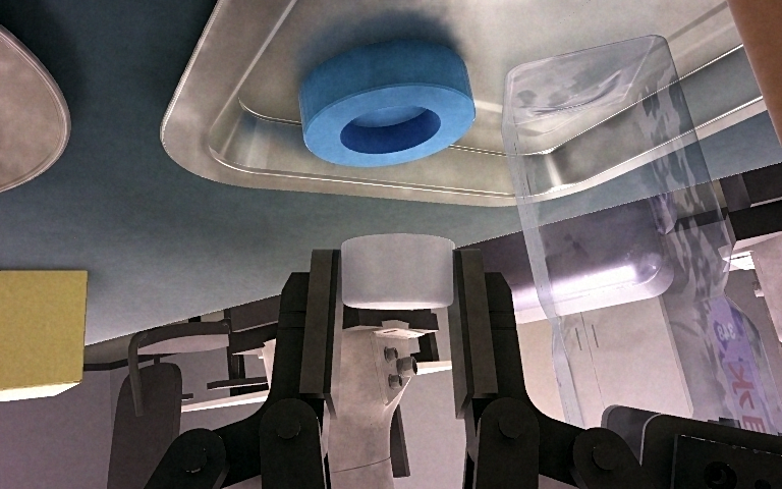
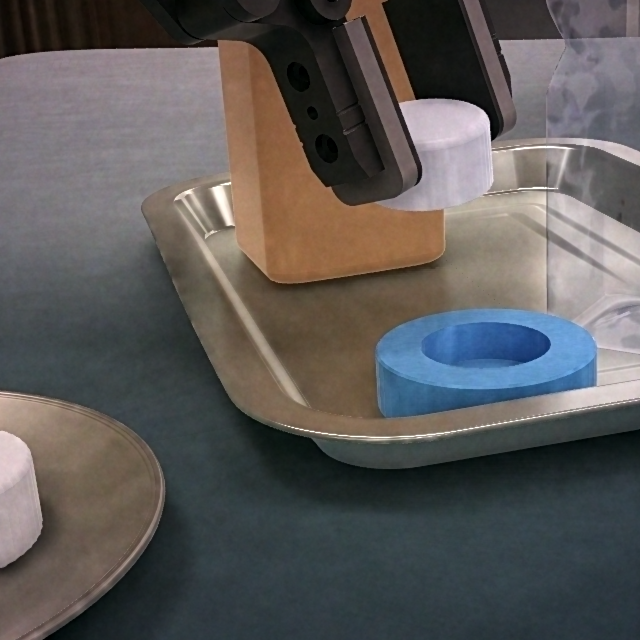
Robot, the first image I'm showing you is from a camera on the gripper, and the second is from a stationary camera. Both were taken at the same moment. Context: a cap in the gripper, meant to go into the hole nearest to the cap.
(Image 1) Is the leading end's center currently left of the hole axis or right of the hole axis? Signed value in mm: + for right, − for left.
-3.1
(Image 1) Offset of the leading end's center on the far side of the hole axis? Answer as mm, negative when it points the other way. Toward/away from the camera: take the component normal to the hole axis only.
-12.1
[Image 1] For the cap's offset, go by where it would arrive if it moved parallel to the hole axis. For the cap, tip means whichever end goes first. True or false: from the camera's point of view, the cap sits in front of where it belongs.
True
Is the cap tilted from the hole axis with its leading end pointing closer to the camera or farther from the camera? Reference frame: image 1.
Closer
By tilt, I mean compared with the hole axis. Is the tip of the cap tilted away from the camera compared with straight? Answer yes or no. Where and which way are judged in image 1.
no
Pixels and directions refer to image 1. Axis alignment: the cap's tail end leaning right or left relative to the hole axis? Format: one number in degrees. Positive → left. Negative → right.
9
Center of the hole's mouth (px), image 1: [390, 131]
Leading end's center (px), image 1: [398, 244]
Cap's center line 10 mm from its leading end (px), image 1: [398, 282]
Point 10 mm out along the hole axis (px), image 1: [395, 162]
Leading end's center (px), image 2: [428, 184]
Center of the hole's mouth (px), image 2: [484, 344]
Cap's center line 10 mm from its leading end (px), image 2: [425, 143]
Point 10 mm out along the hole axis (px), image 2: [484, 303]
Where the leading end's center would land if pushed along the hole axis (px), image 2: [434, 339]
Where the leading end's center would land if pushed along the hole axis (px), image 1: [376, 114]
